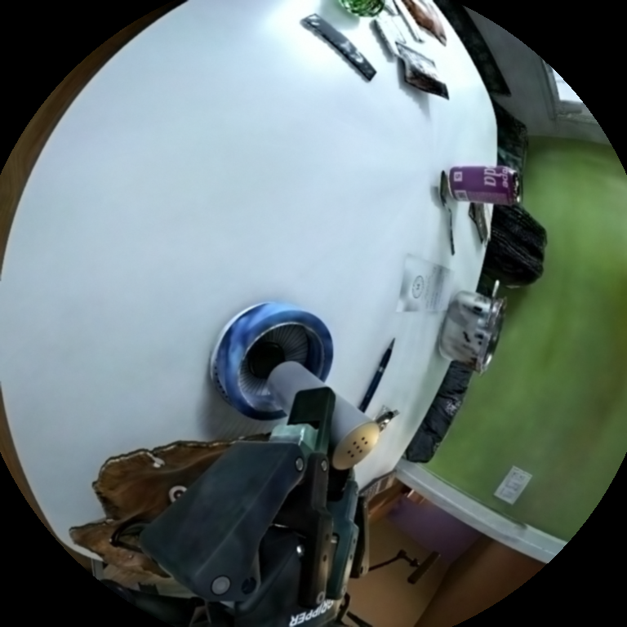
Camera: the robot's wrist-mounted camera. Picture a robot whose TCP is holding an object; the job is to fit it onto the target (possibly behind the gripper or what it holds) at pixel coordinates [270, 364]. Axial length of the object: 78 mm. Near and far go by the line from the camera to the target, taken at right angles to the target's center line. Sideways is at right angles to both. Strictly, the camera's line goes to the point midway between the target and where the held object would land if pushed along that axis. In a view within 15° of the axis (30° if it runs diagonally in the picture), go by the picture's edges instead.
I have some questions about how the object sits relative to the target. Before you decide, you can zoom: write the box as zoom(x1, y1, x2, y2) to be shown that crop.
zoom(220, 290, 400, 470)
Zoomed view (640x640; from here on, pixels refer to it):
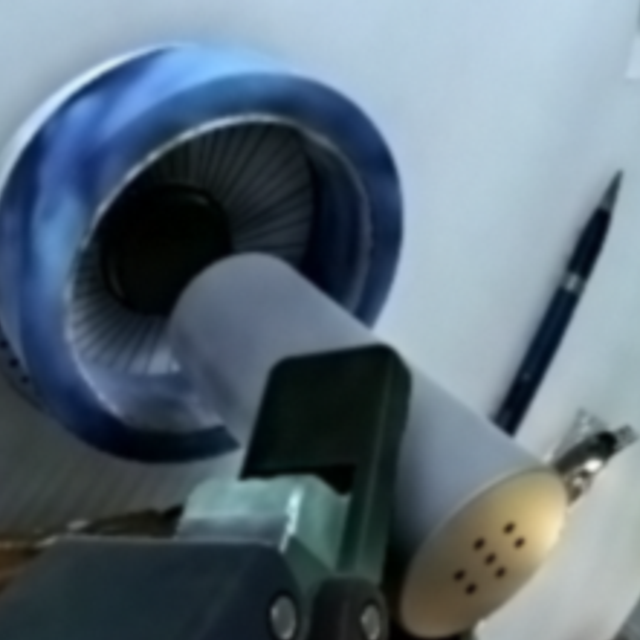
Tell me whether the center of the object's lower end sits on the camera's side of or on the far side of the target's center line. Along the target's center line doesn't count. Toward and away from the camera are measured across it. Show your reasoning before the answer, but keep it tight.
Leading end at (239, 322), target at (179, 263)
Gap along the axis ≈ 22.7 mm
Pushed straight on, it lands at (189, 274)
Its miss has a component of 14.6 px away from the camera
Scale that way ≈ 3.48 px/mm
Offset = 14.6 / 3.48 = 4.2 mm
=> Far side
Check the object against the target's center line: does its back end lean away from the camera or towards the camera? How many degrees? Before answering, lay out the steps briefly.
If it were straight, the object would be seen about 44° from end-on
It's seen about 39° from end-on
Its back end leans 44 - 39 = 5° towards the camera, so its leading end points away from the camera
=> 5° towards
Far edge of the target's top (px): (215, 298)
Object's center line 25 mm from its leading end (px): (299, 382)
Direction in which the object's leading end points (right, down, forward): [-0.53, -0.22, 0.82]
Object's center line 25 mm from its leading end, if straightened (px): (307, 385)
